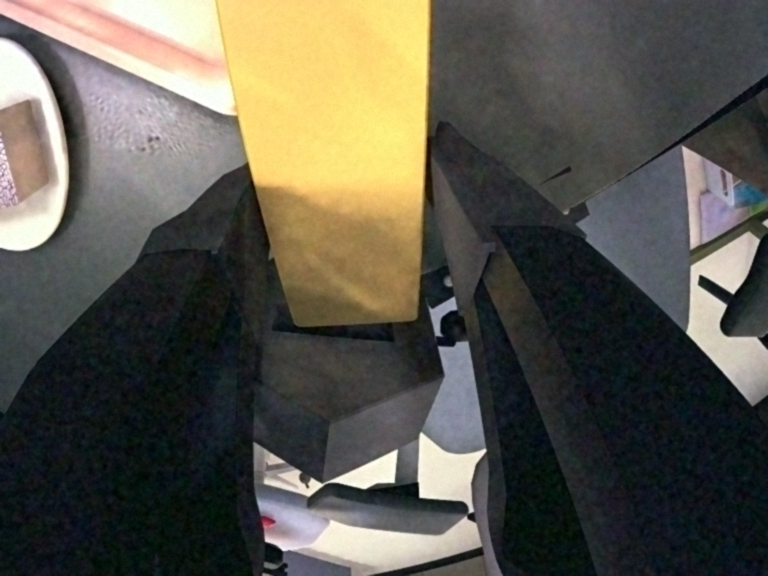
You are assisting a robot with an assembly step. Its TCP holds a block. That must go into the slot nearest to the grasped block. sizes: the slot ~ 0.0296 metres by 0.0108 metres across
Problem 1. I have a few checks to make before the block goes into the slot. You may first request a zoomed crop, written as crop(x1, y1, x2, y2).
crop(160, 0, 620, 460)
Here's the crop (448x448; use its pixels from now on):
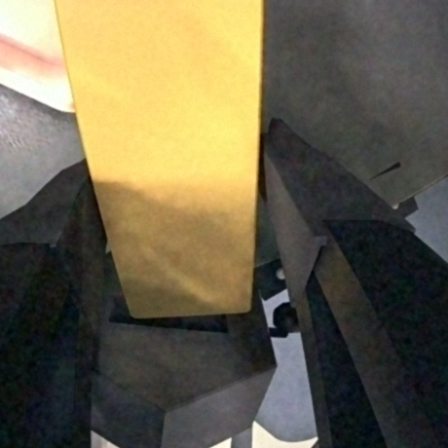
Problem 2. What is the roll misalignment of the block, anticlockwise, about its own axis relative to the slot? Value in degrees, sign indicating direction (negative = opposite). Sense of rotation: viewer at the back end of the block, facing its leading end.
0
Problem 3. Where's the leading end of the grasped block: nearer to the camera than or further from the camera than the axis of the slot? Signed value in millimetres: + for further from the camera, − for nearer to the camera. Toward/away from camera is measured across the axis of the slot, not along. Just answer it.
0.2
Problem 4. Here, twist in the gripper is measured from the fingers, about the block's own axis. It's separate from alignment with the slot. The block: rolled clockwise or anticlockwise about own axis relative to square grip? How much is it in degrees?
1° clockwise
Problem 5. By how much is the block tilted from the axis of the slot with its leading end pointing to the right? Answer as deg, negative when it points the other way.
11
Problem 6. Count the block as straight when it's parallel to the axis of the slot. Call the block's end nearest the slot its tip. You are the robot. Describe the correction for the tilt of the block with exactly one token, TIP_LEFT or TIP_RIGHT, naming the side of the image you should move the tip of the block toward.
TIP_LEFT
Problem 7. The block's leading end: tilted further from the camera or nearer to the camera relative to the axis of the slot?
Further
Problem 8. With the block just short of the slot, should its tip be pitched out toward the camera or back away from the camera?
Out toward the camera
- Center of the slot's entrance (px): [169, 313]
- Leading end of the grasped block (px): [190, 300]
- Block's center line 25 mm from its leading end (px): [181, 220]
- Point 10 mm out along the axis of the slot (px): [173, 281]
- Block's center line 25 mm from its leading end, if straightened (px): [206, 209]
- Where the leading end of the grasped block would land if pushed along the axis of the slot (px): [188, 315]
